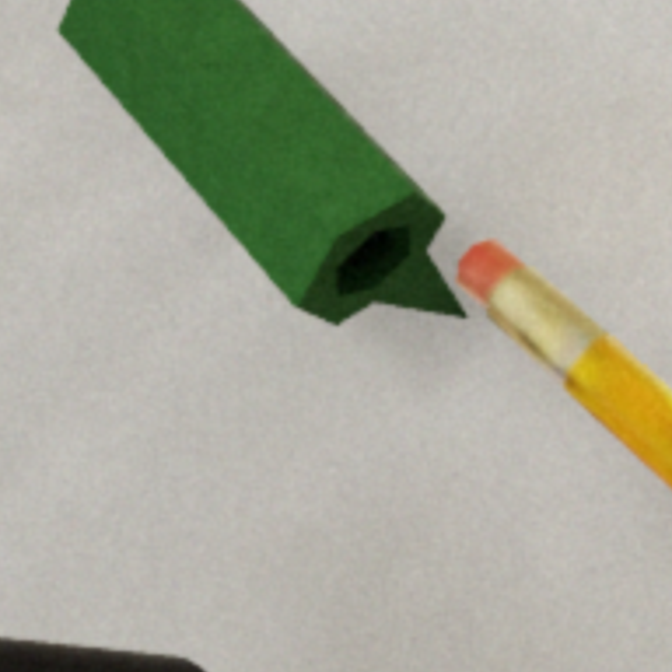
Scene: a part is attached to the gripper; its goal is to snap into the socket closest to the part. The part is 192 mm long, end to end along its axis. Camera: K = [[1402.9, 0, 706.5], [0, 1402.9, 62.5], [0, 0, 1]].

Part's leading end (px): [470, 255]
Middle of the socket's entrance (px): [374, 260]
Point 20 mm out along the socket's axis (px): [481, 378]
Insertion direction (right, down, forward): [-0.69, -0.61, 0.39]
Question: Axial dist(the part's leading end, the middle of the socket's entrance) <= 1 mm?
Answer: No
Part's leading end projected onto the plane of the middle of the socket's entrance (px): [427, 209]
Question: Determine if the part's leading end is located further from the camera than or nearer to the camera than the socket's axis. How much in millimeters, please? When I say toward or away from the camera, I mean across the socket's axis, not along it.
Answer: Nearer, 0.6 mm
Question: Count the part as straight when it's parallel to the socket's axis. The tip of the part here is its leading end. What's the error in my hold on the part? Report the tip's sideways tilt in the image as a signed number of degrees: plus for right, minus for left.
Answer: -4°
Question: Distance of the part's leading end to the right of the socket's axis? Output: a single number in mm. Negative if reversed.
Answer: 8.5
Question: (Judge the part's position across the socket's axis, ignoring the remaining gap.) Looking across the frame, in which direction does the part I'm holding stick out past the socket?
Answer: To the right.
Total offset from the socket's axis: 8.5 mm
